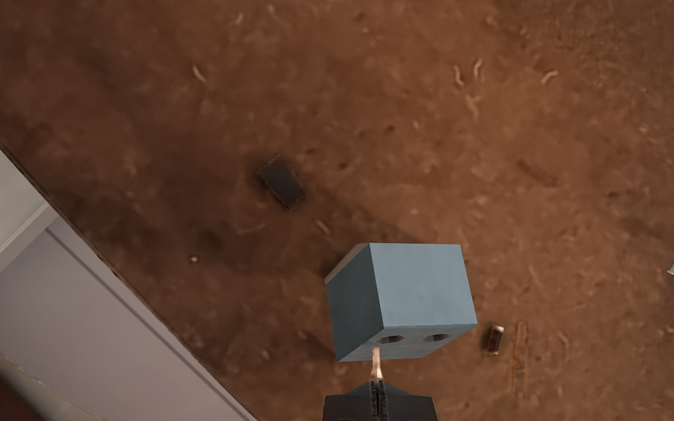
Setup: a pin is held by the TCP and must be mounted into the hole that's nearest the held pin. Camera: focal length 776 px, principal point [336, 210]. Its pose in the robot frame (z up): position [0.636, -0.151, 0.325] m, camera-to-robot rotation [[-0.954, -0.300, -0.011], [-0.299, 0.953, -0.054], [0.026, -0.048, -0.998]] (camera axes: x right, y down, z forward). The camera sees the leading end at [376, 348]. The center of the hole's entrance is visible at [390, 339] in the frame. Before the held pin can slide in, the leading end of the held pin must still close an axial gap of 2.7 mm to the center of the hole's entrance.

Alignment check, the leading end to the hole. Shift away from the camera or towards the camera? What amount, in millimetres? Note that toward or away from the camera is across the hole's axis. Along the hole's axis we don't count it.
Away, 3.0 mm

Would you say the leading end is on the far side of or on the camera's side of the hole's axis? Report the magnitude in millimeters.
Camera's side, 3.0 mm

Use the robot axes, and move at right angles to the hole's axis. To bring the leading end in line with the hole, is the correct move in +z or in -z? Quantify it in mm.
-z, 2.5 mm

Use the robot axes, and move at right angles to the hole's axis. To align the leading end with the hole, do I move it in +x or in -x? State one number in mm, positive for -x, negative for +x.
+4.8

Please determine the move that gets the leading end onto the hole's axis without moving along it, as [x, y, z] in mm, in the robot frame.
[-4.8, -1.2, -2.5]

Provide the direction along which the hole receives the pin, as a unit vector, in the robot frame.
[0.40, -0.84, -0.36]

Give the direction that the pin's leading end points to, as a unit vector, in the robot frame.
[0.25, -0.90, -0.37]

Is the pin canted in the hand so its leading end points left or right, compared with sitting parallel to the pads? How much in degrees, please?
0°

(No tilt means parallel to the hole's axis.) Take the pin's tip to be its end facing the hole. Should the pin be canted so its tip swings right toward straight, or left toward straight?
Left

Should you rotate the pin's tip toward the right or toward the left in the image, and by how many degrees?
Toward the left, 9°
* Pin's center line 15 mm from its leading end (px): [376, 397]
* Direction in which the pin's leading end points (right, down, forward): [0.02, -0.91, 0.41]
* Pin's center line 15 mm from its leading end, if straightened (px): [384, 396]
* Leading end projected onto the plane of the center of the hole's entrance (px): [375, 339]
